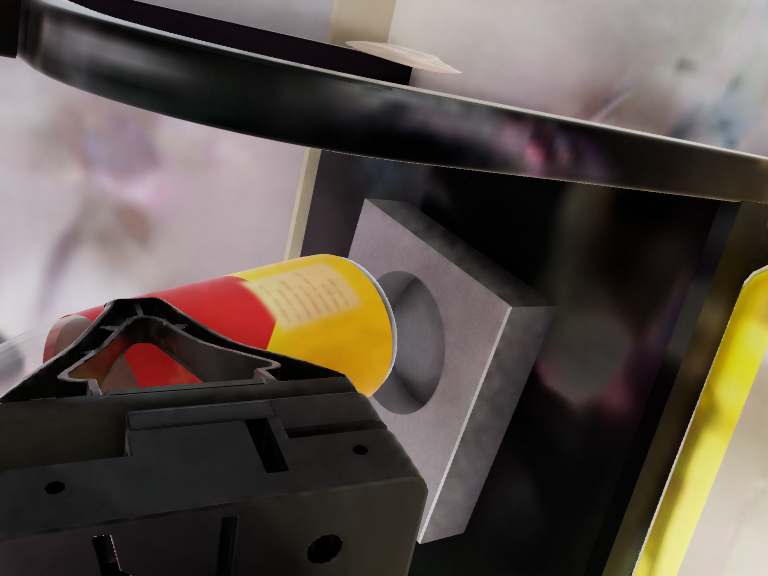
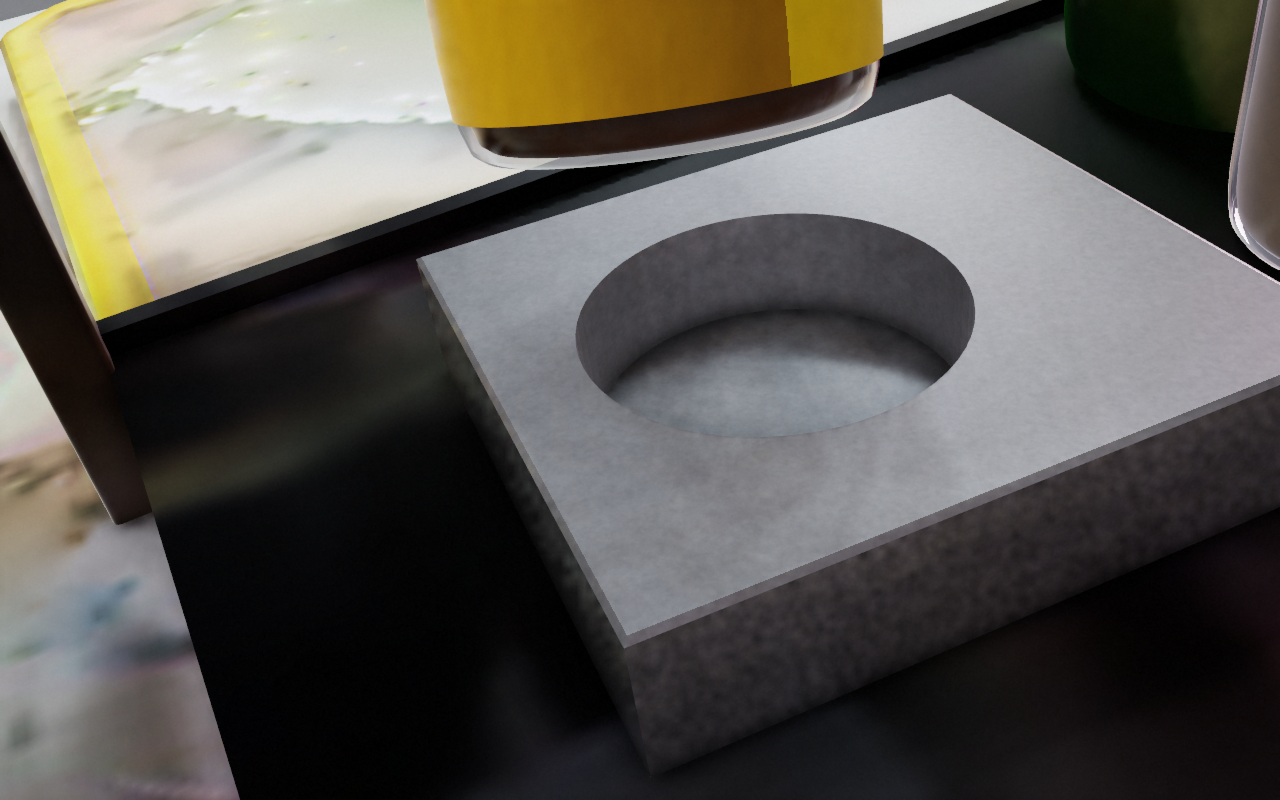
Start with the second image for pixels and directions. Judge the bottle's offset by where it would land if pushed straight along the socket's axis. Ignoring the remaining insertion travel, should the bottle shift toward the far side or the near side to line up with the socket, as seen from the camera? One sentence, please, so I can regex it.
It should shift toward the far side.
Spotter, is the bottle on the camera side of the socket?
Yes
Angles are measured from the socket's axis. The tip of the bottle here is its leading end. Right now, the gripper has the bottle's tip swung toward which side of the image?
Right
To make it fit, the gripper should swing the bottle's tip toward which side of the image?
Left
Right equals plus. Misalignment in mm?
-10.5 mm
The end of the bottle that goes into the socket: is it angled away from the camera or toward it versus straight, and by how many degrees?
Toward the camera, 17°
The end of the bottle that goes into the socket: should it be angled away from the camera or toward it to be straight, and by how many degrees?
Away from the camera, 17°
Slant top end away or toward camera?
toward
